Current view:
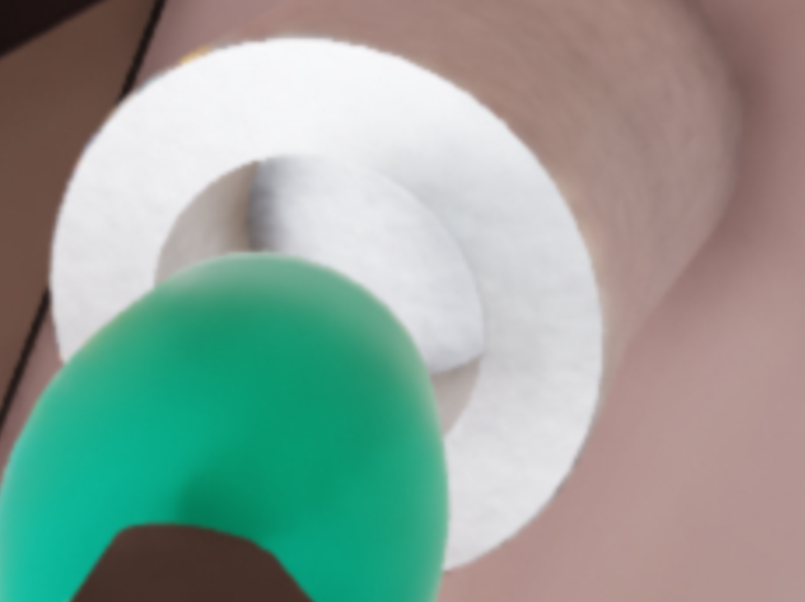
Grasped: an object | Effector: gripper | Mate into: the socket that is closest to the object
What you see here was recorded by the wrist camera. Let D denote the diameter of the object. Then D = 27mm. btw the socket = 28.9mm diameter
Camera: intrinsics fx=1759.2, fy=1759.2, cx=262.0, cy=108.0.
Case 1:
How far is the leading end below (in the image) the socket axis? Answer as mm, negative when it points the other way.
-3

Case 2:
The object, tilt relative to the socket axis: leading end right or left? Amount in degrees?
9 deg left

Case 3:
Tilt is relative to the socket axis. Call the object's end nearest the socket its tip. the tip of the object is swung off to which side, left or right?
left

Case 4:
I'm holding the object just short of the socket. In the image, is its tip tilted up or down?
Up

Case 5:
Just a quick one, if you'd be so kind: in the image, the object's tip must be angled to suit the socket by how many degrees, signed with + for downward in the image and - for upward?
+3°

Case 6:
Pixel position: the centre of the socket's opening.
(313, 321)

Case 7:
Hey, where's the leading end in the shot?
(271, 401)

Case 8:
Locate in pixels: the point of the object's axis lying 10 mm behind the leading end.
(244, 468)

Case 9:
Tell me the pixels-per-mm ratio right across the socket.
11.5

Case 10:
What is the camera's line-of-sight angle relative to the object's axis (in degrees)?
28

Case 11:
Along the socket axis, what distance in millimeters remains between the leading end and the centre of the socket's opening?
24 mm

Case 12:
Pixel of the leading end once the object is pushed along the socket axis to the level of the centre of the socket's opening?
(364, 289)
